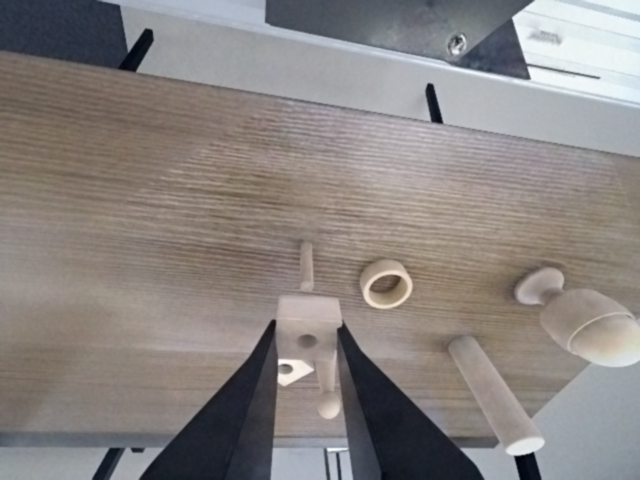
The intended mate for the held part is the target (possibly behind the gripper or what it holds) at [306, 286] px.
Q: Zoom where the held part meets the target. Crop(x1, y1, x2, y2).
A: crop(250, 270, 350, 370)
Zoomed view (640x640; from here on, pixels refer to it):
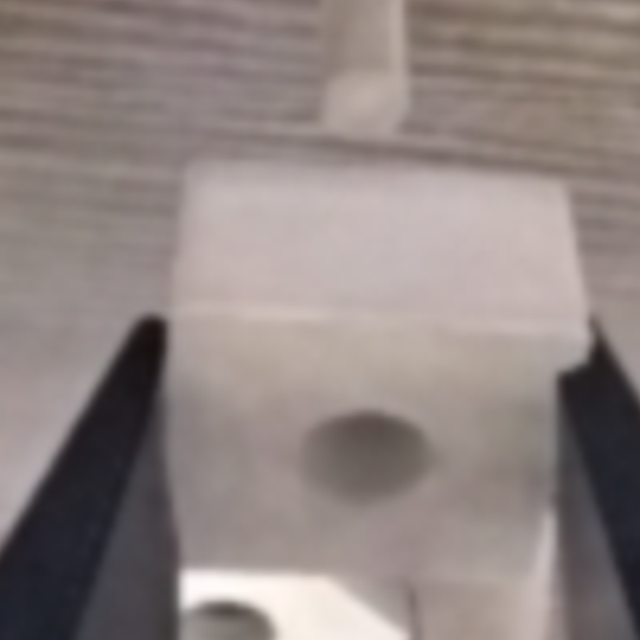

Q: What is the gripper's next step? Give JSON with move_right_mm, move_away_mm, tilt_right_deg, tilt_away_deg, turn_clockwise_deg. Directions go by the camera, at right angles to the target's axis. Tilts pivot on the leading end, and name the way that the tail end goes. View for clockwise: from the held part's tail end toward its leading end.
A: {"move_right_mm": 0.2, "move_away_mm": 0.4, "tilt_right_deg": -1, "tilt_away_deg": -1, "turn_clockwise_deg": 0}

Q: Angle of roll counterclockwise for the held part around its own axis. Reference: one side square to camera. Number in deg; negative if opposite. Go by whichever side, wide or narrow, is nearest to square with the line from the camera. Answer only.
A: -8

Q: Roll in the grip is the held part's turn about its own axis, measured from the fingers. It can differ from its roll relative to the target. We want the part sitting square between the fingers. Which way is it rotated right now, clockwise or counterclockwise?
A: Right now it's rotated clockwise, by 10°.

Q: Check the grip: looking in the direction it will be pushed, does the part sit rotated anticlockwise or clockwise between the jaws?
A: It sits rotated clockwise between the jaws.

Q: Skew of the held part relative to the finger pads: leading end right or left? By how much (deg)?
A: left, 1°
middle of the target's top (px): (362, 107)
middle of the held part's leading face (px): (361, 296)
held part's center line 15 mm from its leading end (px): (365, 452)
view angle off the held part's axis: 47°
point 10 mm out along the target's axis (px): (363, 180)
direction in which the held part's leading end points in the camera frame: [-0.07, -0.50, 0.87]
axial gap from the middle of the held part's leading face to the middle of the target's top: 24.3 mm
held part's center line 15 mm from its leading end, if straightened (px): (362, 450)
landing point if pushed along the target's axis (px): (360, 104)
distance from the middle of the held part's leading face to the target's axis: 0.4 mm
